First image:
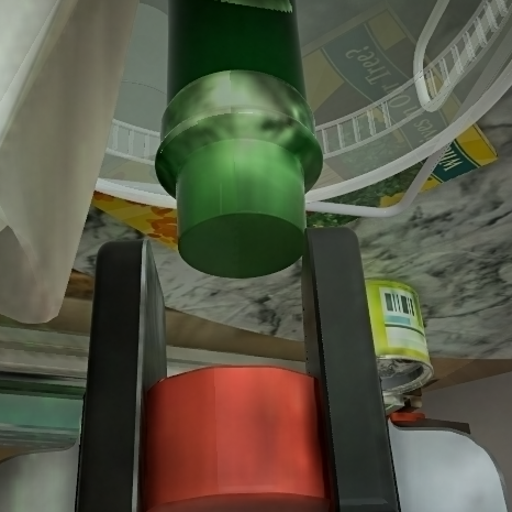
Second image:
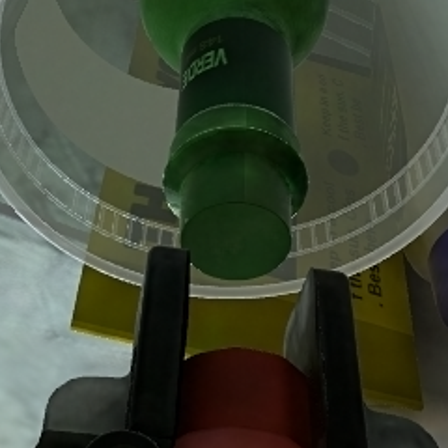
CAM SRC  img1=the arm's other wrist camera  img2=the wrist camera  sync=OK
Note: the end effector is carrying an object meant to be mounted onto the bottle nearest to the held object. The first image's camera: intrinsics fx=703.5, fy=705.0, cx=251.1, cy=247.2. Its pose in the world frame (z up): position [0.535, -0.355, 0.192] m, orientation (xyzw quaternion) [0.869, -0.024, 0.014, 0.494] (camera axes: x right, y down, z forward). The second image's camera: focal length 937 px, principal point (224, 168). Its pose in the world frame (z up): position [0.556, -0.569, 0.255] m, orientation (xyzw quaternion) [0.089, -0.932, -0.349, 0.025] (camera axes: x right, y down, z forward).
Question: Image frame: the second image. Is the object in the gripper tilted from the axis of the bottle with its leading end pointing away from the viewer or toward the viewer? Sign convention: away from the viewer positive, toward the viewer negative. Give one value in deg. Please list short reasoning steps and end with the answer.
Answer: If it were straight, the object would be seen about 54° from end-on
It's seen about 54° from end-on
Its back end leans 54 - 54 = 0°
So: 0
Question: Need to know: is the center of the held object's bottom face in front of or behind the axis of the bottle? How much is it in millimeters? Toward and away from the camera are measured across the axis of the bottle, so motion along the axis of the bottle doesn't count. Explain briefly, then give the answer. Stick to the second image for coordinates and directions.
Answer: The second image: leading end at (236, 390), bottle at (235, 243)
The first image: leading end at (235, 397), bottle at (242, 248)
Let g be the gap along the axis, d the offset away from the second image's camera, and s the offset to the right in the second image
s ≈ 0.4 mm
In the second image it looks 24.1 mm out along the axis: 0.71 g + 0.7 d = 24.1
In the first image it looks 19.0 mm out along the axis: 0.86 g - 0.5 d + 0.1 s = 19.0
Solving: g = 26.5 mm, d = 7.6 mm
So: Behind, 7.6 mm
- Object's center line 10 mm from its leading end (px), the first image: (238, 477)
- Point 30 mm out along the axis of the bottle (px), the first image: (252, 439)
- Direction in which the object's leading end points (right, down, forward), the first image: [-0.04, -0.86, 0.51]
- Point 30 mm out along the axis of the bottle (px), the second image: (234, 380)
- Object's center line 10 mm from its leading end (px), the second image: (236, 443)
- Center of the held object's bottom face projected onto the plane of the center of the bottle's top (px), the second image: (237, 271)
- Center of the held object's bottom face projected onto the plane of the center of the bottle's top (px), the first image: (229, 224)
